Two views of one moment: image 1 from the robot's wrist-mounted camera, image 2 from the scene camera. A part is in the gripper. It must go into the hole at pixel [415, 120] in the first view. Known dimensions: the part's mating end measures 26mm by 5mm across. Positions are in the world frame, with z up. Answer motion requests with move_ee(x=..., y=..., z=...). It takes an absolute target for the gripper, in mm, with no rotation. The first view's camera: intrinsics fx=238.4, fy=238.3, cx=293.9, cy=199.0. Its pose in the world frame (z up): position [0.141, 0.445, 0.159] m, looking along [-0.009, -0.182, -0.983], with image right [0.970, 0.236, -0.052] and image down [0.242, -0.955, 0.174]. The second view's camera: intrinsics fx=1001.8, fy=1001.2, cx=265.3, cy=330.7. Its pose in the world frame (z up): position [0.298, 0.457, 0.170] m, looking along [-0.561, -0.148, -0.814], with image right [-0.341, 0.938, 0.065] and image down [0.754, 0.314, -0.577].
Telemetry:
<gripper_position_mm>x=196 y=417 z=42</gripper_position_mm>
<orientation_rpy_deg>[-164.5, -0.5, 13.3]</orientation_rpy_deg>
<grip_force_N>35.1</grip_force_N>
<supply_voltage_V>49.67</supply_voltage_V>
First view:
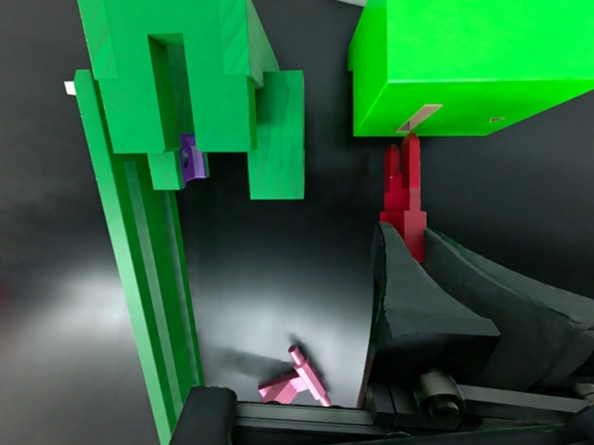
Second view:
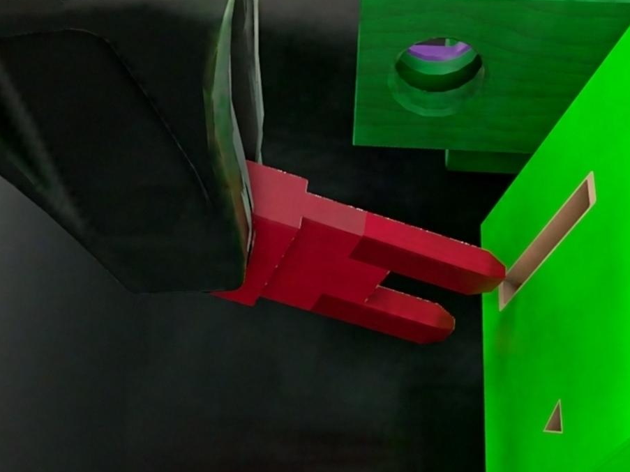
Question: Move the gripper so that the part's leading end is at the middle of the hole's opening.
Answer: move_ee(x=194, y=424, z=59)
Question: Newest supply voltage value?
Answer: 49.67 V
